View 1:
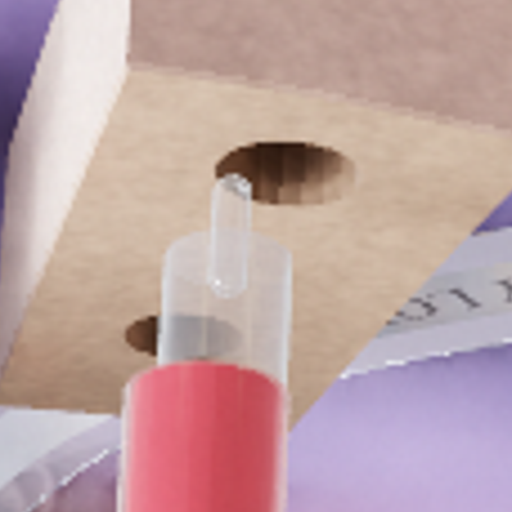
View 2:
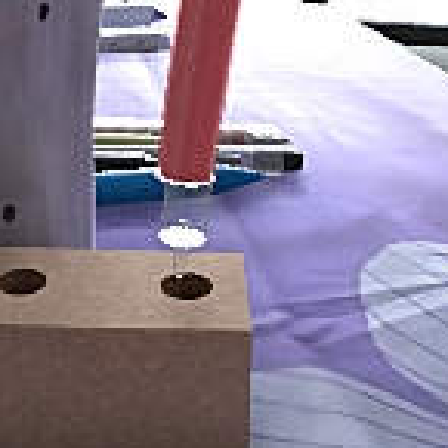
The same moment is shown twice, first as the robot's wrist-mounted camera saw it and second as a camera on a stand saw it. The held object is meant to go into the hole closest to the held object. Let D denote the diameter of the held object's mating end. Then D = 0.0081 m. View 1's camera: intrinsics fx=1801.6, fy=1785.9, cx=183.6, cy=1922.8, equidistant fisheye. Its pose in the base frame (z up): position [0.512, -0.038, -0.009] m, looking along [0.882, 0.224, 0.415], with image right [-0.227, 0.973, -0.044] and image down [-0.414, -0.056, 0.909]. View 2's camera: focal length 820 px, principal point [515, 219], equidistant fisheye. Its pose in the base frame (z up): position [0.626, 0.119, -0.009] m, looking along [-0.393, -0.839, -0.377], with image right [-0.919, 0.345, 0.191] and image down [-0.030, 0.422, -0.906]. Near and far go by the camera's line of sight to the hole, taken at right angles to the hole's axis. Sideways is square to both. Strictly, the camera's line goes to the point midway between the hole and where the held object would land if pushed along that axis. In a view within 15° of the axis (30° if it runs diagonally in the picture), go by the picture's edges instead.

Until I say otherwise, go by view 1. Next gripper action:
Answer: Tilt the held object's back end 4 degrees away from the viewer, pivoting on its leading end. Shift the held object 3.5 mm to the right and 0.6 mm toward the viewer. Then slide it straight in.
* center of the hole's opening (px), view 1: [288, 174]
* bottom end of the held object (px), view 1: [233, 177]
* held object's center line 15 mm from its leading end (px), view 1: [224, 345]
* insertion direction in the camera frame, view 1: [0.04, -0.91, -0.42]
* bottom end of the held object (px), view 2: [178, 275]
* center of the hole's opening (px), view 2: [186, 285]
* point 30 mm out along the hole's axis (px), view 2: [192, 120]
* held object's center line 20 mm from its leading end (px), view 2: [190, 170]
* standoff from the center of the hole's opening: 0.1 mm
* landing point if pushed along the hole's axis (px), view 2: [178, 276]
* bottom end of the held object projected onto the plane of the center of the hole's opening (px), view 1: [233, 176]
